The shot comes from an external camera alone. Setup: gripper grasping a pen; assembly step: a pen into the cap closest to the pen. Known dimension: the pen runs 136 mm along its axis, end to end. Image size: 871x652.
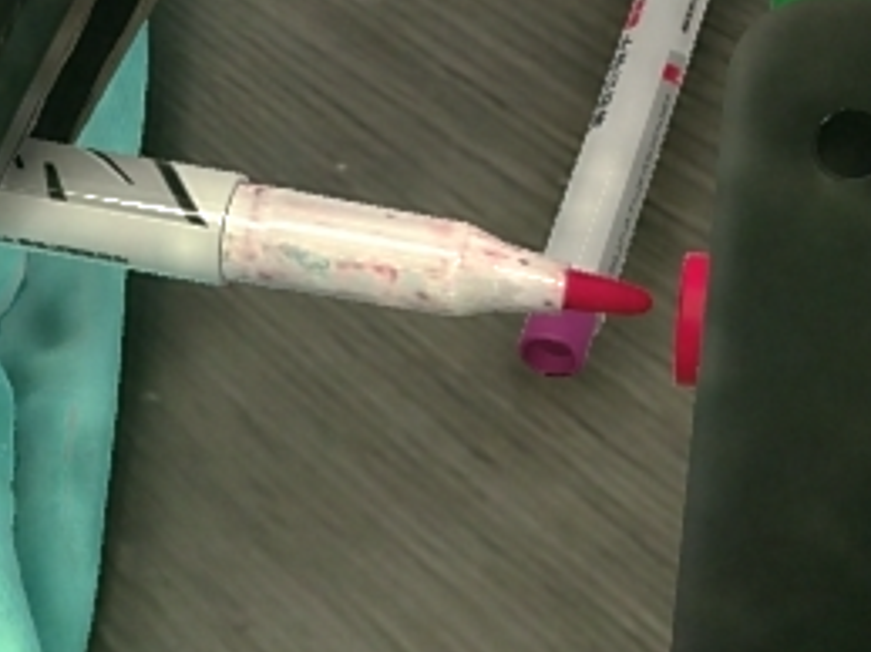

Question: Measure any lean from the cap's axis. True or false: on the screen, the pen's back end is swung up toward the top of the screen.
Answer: True

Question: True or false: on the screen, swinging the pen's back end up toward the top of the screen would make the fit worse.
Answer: True

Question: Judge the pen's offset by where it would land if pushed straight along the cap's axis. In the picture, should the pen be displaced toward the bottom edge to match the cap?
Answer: Yes

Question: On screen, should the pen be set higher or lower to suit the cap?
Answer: lower
